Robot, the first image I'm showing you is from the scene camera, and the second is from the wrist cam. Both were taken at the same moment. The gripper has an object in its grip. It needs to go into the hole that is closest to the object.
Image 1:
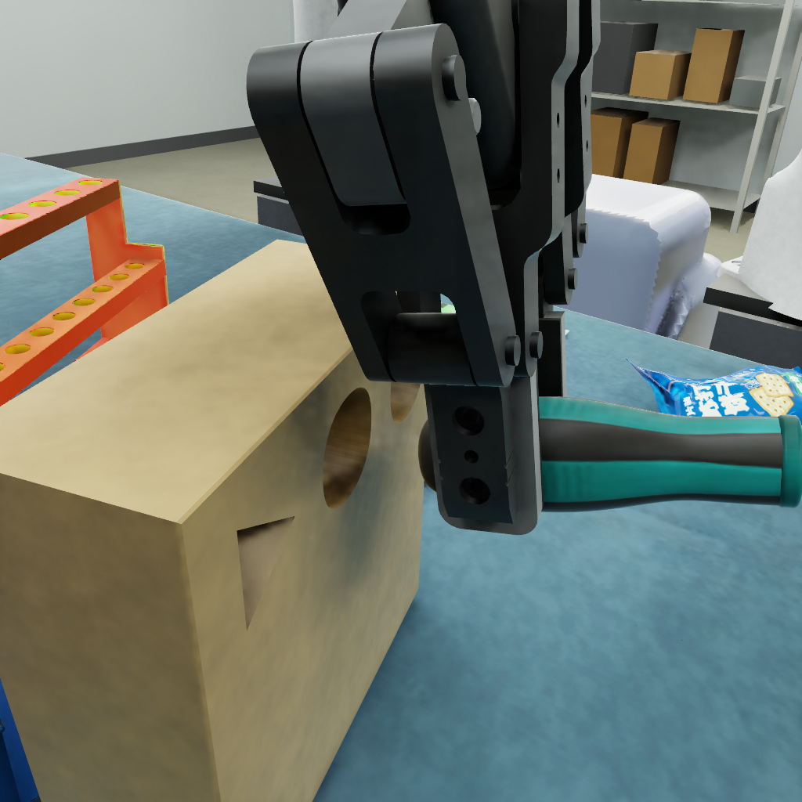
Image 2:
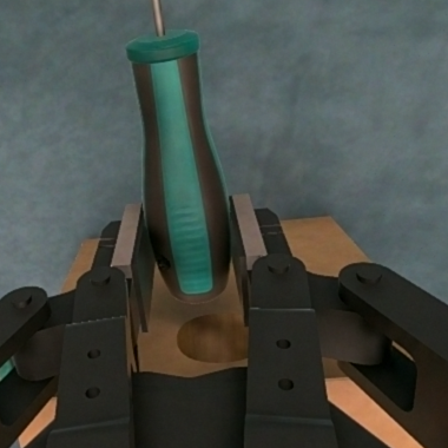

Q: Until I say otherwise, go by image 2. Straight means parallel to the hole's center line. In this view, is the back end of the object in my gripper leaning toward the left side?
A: Yes

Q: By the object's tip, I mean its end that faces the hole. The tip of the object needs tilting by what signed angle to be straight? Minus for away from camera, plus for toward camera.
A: +11°

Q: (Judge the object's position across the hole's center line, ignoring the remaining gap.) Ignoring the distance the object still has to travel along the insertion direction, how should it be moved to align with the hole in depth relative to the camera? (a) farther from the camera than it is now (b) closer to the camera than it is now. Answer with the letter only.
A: a

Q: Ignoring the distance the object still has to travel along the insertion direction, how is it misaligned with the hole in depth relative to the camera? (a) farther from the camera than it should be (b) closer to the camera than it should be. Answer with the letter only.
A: b

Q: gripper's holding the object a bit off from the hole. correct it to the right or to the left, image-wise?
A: to the right

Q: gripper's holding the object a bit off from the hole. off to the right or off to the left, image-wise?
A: to the left
